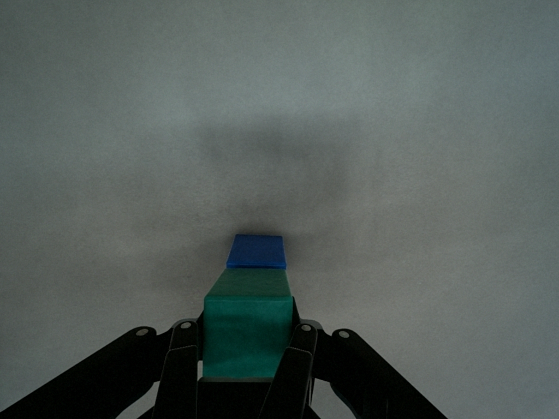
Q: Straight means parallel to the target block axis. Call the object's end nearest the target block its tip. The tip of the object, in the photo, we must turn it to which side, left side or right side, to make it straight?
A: left
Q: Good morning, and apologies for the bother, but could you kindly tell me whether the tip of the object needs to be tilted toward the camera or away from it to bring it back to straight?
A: Toward
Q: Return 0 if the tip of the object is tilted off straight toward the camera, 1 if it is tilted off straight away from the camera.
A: 1
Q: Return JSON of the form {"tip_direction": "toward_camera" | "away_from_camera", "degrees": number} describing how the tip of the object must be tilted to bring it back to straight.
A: {"tip_direction": "toward_camera", "degrees": 20}
